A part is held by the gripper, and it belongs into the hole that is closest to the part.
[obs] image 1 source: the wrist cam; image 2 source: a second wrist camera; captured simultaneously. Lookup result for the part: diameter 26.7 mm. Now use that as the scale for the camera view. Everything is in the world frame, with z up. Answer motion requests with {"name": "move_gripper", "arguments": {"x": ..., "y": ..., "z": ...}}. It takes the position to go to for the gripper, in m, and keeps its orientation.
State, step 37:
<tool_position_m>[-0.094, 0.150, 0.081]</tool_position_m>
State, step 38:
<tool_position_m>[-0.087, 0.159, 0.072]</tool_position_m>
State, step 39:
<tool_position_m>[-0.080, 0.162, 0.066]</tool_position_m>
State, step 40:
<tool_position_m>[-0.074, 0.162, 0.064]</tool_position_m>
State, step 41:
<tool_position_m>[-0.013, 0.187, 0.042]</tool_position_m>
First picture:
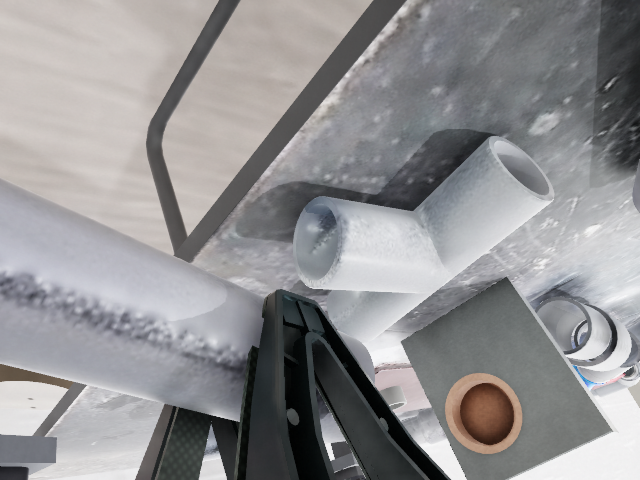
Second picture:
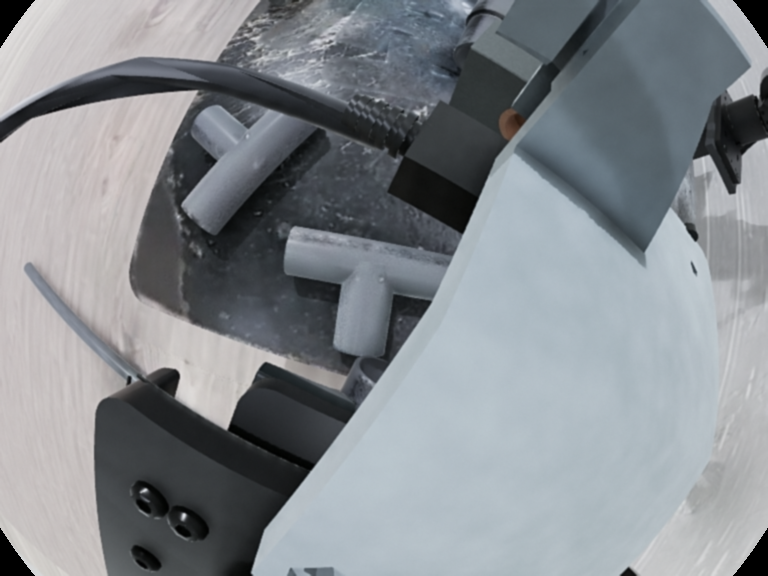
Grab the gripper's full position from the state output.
[-0.013, 0.187, 0.042]
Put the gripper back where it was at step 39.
{"name": "move_gripper", "arguments": {"x": -0.080, "y": 0.162, "z": 0.066}}
